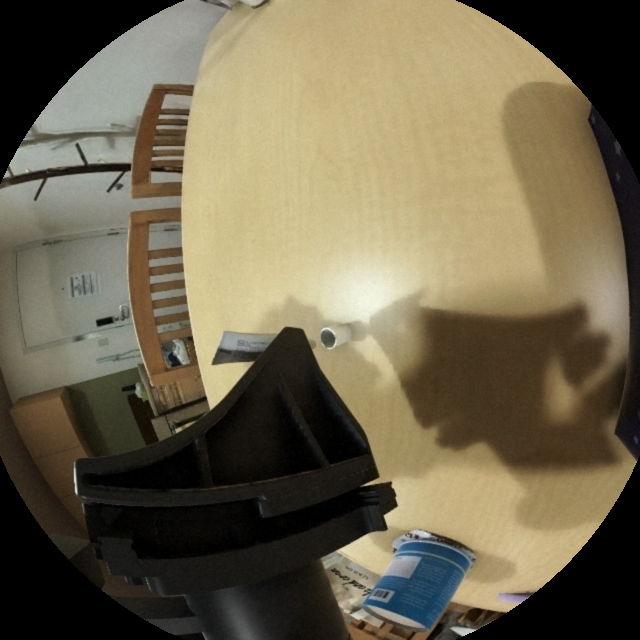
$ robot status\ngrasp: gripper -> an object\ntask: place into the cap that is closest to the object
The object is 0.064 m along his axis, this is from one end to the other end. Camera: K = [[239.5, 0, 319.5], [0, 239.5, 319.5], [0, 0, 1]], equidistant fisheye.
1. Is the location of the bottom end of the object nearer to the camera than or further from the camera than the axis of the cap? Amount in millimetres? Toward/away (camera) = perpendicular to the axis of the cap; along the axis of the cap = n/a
further, 0.5 mm
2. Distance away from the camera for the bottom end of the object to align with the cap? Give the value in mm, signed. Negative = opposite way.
-0.5
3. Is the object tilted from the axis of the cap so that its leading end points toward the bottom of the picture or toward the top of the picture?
down
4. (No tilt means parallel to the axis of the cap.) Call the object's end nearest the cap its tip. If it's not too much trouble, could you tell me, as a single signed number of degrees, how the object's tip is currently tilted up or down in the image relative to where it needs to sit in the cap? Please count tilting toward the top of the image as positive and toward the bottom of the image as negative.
-11.5°
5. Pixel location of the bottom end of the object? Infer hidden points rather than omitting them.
(312, 344)
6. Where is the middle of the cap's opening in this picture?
(327, 338)
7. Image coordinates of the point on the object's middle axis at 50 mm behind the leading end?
(242, 348)
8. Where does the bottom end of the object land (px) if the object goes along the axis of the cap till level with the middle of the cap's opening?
(327, 338)
